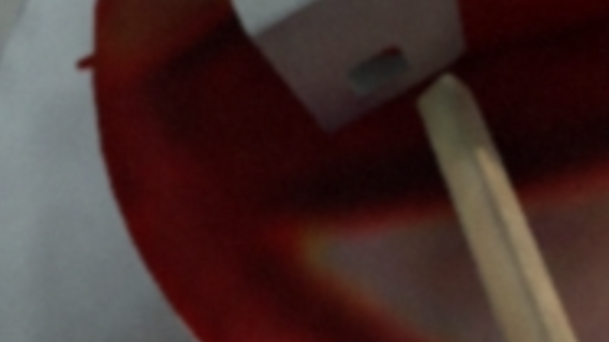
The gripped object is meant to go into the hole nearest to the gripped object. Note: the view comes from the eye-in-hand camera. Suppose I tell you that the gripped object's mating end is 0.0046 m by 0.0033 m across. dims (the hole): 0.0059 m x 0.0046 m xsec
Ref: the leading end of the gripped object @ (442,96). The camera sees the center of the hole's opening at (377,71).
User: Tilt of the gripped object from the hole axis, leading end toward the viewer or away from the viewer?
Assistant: Away

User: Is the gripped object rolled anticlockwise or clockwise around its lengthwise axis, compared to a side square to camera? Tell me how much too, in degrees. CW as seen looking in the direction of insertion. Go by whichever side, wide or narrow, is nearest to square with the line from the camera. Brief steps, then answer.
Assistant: Across its leading end, its midline runs from (426,112) to (459,80)
Square to the camera, that would run from (420,105) to (464,88)
So it's rolled about 26° anticlockwise
Answer: Anticlockwise, 26°

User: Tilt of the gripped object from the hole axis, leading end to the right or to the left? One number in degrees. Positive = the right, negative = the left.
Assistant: 4

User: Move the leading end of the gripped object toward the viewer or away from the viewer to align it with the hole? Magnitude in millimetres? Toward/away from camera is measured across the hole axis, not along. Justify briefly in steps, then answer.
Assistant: Leading end at (442,96), hole at (377,71)
Gap along the axis ≈ 3.2 mm
Pushed straight in, it lands at (429,72)
Its miss has a component of 25.4 px away from the viewer
Scale that way ≈ 6.28 px/mm
Offset = 25.4 / 6.28 = 4.0 mm
Answer: Toward, 4.0 mm

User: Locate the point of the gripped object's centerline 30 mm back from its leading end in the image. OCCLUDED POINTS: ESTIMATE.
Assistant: (516,282)

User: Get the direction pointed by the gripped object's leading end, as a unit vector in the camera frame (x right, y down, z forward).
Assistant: [-0.18, -0.49, 0.85]

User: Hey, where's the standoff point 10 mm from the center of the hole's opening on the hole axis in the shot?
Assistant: (417,150)

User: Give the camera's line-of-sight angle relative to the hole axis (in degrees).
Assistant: 53°

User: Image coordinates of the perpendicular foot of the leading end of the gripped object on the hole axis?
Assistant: (390,95)
